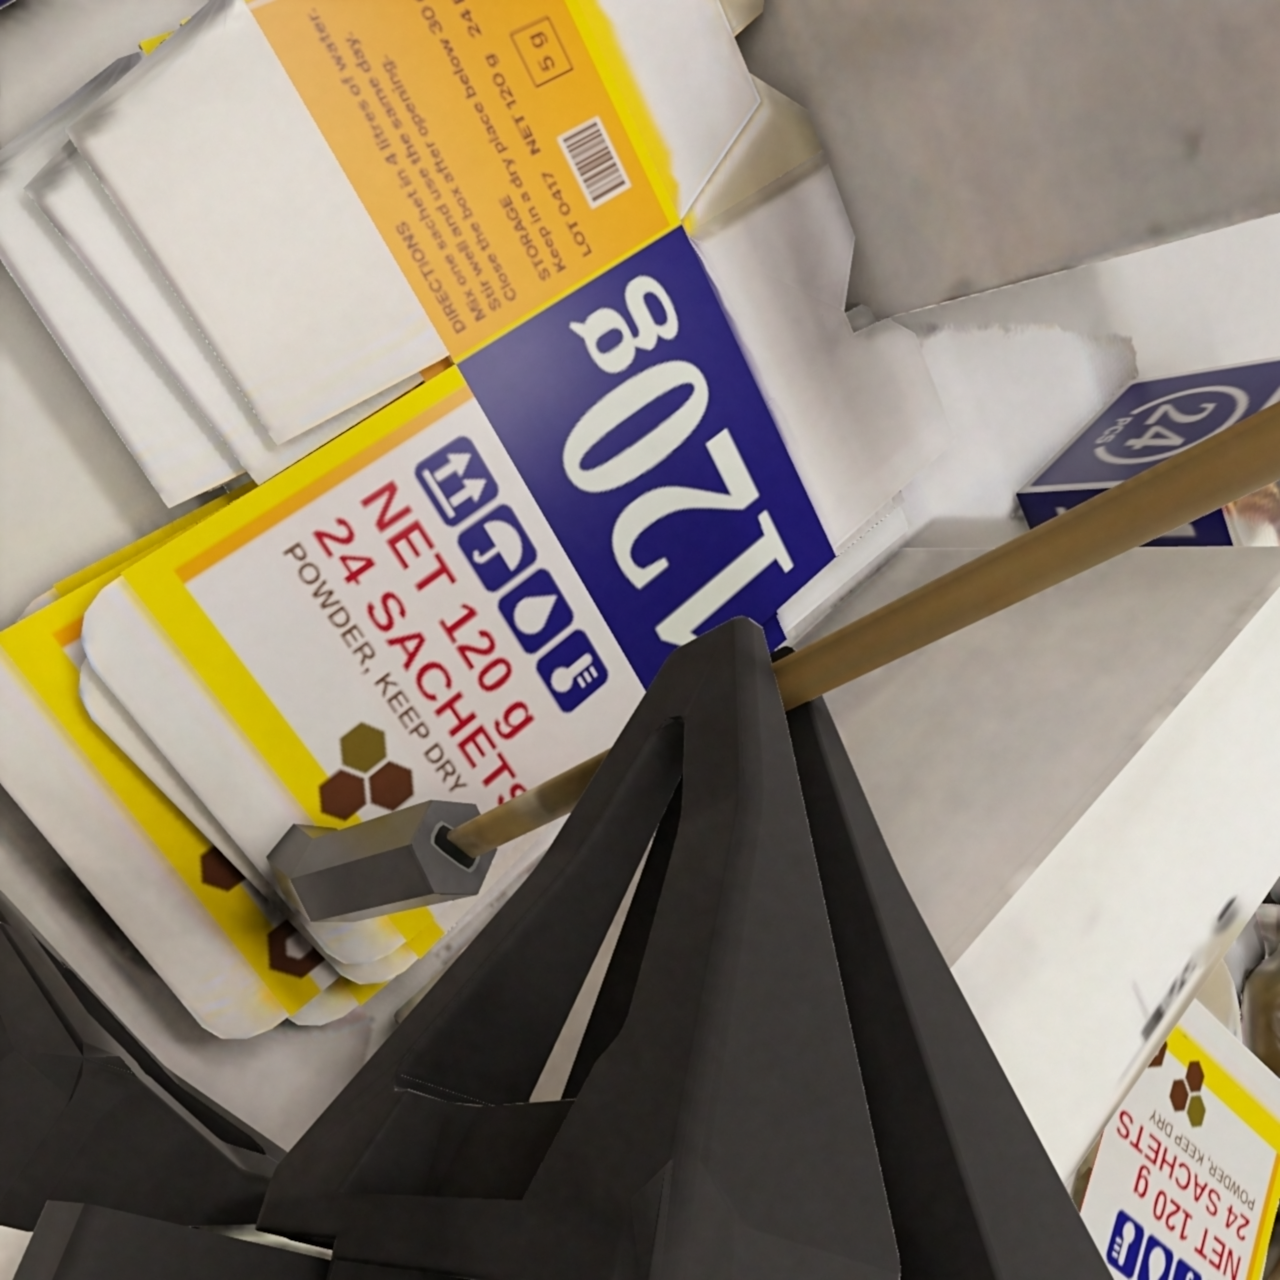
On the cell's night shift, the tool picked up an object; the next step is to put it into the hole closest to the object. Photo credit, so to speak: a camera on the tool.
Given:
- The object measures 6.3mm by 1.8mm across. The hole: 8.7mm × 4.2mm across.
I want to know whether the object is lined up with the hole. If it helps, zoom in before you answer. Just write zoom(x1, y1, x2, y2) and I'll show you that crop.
zoom(400, 750, 570, 920)
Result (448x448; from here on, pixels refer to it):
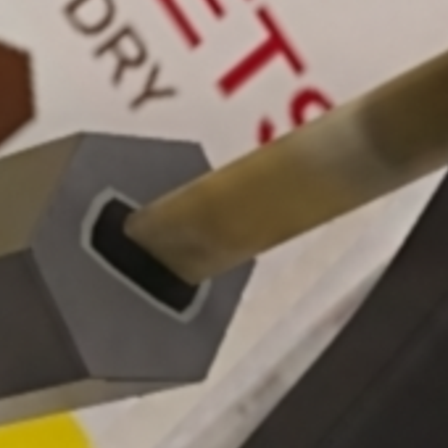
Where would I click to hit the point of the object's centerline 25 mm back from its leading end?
(392, 136)
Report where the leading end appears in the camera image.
(164, 249)
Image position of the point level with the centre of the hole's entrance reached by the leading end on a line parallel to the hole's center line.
(153, 251)
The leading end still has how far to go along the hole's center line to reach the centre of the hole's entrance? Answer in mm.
1 mm
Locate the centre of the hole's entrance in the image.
(147, 255)
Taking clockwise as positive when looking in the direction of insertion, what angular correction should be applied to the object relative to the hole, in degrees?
-5.0°
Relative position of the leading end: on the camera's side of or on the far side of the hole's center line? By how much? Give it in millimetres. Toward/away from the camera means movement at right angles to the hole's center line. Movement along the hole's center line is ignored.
Far side, 1 mm
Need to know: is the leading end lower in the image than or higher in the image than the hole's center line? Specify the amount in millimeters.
0 mm
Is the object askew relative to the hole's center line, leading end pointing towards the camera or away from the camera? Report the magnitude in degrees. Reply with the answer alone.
Away, 3.8°
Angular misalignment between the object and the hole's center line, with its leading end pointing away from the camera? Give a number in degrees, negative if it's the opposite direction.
+3.8
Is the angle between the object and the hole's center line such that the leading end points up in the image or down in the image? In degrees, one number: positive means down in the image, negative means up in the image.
+6.2
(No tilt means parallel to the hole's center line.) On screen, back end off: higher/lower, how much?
Higher, 6.2°
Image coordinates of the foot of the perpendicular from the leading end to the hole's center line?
(157, 252)
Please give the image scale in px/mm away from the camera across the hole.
13.0
